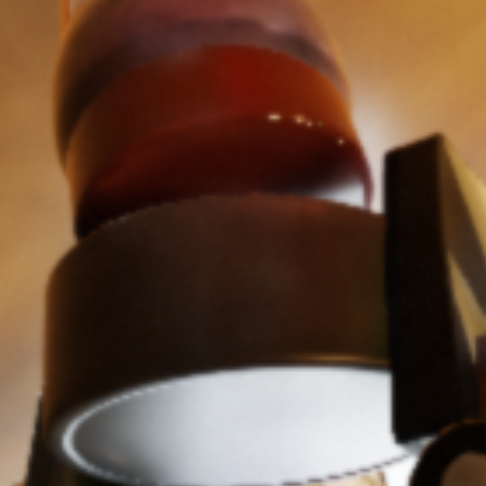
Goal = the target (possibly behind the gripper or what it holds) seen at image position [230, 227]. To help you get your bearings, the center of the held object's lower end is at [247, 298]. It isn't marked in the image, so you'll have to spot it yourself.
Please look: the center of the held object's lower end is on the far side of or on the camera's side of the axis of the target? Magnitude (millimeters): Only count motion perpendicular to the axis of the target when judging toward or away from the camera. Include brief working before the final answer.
Leading end at [247, 298], target at [230, 227]
Gap along the axis ≈ 12.0 mm
Pushed straight on, it lands at [229, 225]
Its miss has a component of 2.1 px towards the camera
Scale that way ≈ 4.73 px/mm
Offset = 2.1 / 4.73 = 0.4 mm
Answer: 0.4 mm to the camera's side
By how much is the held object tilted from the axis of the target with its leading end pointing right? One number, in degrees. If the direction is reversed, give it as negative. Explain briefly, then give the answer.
Leading end at [247, 298]
10 mm back along its center line: [253, 373]
If it were straight, that would be at [265, 366]
The difference has a component of 13.5 px left
At about 8.37 px/mm, that's 13.5 / 8.37 = 1.6 mm
Its rear end leans asin(1.6 / 10) = 9° that way, so its leading end points right
Answer: +9
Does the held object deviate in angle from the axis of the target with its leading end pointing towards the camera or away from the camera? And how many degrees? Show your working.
If it were straight, the held object would be seen about 56° from end-on
It's seen about 64° from end-on
Its rear end leans 64 - 56 = 8° away from the camera, so its leading end points towards the camera
Answer: 8 deg towards
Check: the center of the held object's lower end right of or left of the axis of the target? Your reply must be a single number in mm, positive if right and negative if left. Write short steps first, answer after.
Leading end at [247, 298], target at [230, 227]
Gap along the axis ≈ 12.0 mm
Pushed straight on, it lands at [229, 225]
Its miss has a component of 0.6 px left
Scale that way ≈ 7.5 px/mm
Offset = 0.6 / 7.5 = 0.1 mm
Answer: -0.1
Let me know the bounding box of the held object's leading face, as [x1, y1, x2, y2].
[45, 188, 445, 372]
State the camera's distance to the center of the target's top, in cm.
11.6 cm
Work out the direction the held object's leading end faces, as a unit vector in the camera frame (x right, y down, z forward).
[-0.15, -0.86, 0.48]
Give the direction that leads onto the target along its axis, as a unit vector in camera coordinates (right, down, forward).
[-0.31, -0.76, 0.56]
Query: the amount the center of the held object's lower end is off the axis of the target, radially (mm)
0.5
